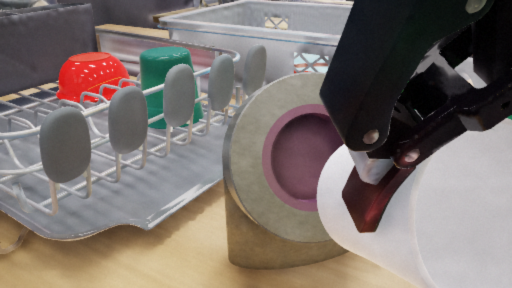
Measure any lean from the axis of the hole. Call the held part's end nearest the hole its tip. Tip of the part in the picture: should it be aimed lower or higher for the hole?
higher
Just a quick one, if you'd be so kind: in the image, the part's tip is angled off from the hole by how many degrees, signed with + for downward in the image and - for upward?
+2°
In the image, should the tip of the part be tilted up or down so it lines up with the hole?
up
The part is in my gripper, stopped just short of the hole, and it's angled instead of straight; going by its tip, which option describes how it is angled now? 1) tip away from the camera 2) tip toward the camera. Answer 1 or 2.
2
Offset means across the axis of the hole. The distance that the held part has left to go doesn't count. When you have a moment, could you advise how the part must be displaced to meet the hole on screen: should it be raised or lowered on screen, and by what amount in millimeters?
Raised, 17.0 mm
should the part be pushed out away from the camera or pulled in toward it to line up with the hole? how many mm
pulled in toward the camera, 3.3 mm
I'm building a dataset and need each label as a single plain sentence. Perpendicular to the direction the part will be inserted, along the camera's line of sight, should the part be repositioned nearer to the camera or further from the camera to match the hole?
It should be repositioned nearer to the camera.
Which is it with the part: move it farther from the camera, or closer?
Move it closer to the camera, 3.3 mm.
